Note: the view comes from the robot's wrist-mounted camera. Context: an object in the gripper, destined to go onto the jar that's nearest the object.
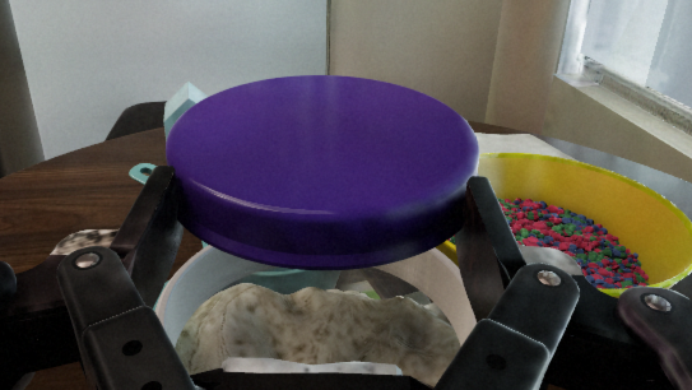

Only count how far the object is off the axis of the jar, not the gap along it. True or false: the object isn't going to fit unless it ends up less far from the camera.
True
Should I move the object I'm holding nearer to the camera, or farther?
I should move it nearer.
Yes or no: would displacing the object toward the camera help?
Yes
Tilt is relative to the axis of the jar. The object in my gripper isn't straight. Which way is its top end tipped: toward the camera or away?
Toward the camera.
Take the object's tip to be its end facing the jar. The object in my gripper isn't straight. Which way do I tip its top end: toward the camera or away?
Away from the camera.
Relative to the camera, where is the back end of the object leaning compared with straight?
Toward the camera
